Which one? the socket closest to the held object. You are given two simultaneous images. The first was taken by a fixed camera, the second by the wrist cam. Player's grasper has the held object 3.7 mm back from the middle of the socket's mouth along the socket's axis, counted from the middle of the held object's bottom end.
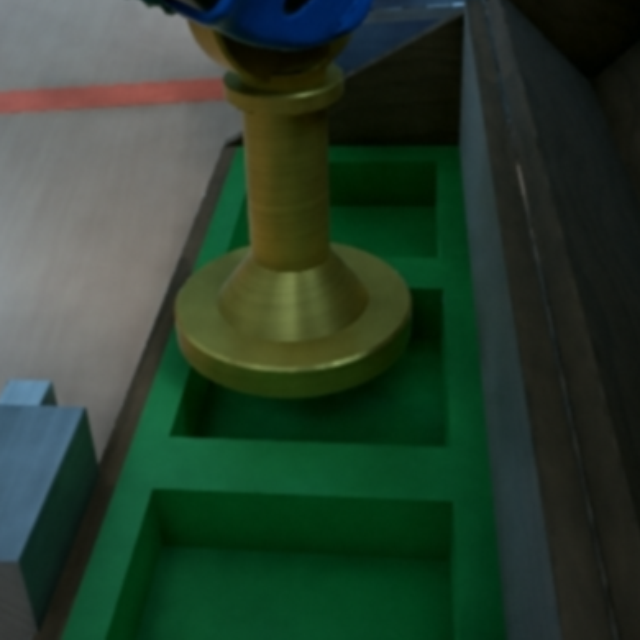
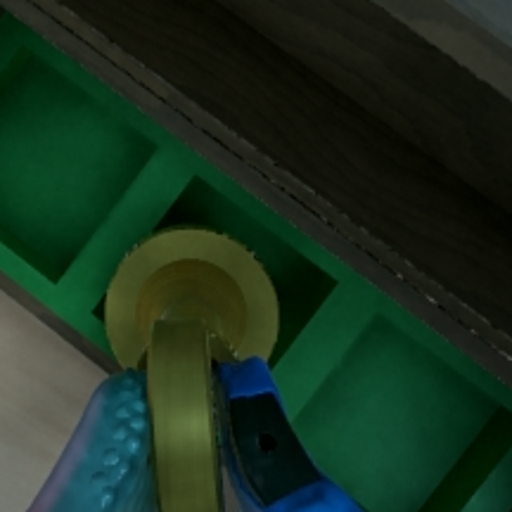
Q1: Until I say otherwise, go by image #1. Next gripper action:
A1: Move the held object 4.0 mm to the right and 3.8 mm nearer to the camera. Then slide it straight in.
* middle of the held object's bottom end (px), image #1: (293, 326)
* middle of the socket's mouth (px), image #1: (318, 355)
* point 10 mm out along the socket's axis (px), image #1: (316, 307)
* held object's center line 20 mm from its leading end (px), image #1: (289, 224)
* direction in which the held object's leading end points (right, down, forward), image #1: [0.04, 0.87, 0.50]
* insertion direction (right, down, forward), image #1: [0.06, 0.86, 0.51]
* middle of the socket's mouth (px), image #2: (213, 297)
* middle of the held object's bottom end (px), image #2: (191, 308)
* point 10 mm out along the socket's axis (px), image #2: (214, 309)
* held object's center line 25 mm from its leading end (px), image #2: (190, 342)
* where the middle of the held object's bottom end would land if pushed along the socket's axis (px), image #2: (191, 303)
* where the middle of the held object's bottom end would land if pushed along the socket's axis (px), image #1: (294, 343)
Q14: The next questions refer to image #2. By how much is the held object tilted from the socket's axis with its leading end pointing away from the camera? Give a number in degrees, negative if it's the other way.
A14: 1
